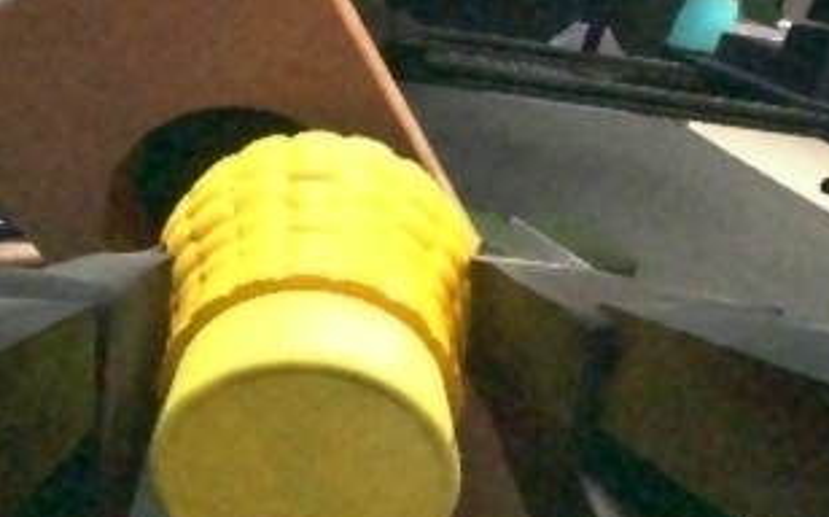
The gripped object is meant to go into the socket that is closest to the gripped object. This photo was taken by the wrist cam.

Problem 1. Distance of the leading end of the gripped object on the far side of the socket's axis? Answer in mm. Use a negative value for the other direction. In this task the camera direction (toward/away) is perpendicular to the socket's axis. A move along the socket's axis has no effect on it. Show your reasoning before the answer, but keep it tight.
Leading end at (317, 266), socket at (237, 237)
Gap along the axis ≈ 13.9 mm
Pushed straight in, it lands at (318, 221)
Its miss has a component of 28.6 px towards the camera
Scale that way ≈ 5.96 px/mm
Offset = 28.6 / 5.96 = 4.8 mm
So: -4.8

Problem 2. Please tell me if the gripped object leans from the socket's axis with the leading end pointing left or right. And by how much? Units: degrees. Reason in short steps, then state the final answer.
Leading end at (317, 266)
30 mm back along its center line: (306, 431)
If it were straight, that would be at (312, 427)
The difference has a component of 4.5 px left
At about 10.95 px/mm, that's 4.5 / 10.95 = 0.4 mm
Its back end leans asin(0.4 / 30) = 1° that way, so its leading end points right
So: right, 1°

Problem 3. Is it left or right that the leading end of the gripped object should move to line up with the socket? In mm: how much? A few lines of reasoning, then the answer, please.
Leading end at (317, 266), socket at (237, 237)
Gap along the axis ≈ 13.9 mm
Pushed straight in, it lands at (318, 221)
Its miss has a component of 78.1 px right
Scale that way ≈ 6.63 px/mm
Offset = 78.1 / 6.63 = 11.8 mm
So: left, 11.8 mm
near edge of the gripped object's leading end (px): (342, 128)
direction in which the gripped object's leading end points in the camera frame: [0.06, -0.40, 0.91]
